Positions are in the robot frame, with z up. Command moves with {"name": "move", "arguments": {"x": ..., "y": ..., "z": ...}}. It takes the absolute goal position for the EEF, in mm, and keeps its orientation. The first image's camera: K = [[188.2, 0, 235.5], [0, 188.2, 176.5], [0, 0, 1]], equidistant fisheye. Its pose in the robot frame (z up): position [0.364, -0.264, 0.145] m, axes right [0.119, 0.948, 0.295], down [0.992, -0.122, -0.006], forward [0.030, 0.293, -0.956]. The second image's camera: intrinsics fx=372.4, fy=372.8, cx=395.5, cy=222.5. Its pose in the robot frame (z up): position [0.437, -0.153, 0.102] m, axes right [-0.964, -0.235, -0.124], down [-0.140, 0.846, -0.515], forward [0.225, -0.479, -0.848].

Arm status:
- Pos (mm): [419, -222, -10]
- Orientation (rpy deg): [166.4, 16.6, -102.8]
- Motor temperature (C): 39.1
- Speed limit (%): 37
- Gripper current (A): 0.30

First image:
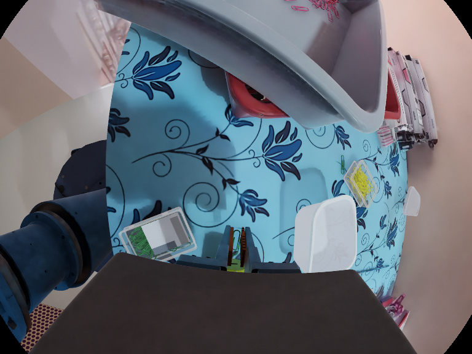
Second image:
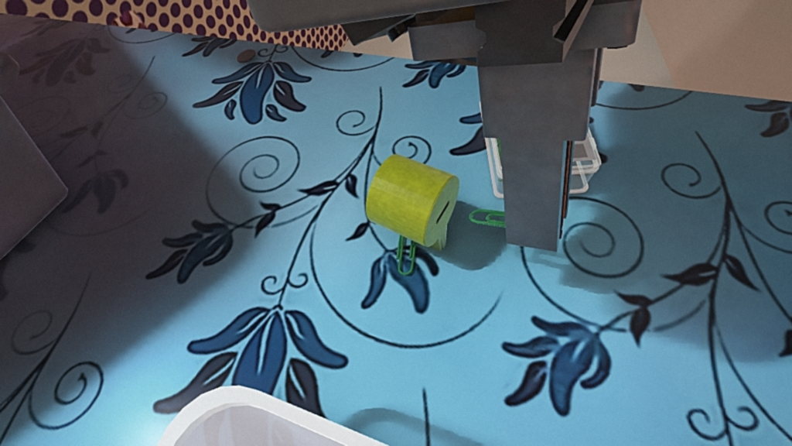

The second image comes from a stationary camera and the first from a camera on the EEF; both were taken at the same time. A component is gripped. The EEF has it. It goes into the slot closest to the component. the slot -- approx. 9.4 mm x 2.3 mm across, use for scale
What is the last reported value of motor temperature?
39.1 C
